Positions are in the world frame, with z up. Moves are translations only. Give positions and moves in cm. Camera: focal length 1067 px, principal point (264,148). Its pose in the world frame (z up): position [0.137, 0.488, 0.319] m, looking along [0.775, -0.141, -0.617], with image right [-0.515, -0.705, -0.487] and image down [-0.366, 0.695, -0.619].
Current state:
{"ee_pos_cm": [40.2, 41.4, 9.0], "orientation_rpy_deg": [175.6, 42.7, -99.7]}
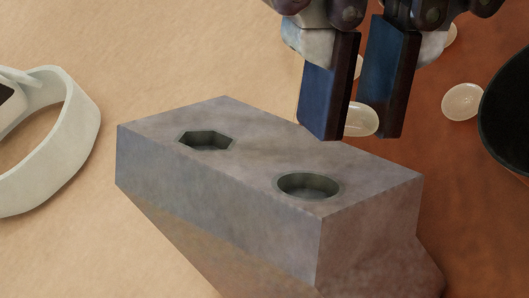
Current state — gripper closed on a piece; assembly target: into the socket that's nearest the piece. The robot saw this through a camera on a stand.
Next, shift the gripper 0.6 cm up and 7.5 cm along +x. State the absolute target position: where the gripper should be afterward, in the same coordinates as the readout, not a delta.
[47.7, 41.4, 9.6]
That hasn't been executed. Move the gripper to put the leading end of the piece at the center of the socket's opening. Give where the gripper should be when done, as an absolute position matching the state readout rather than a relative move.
[40.8, 43.5, 8.0]
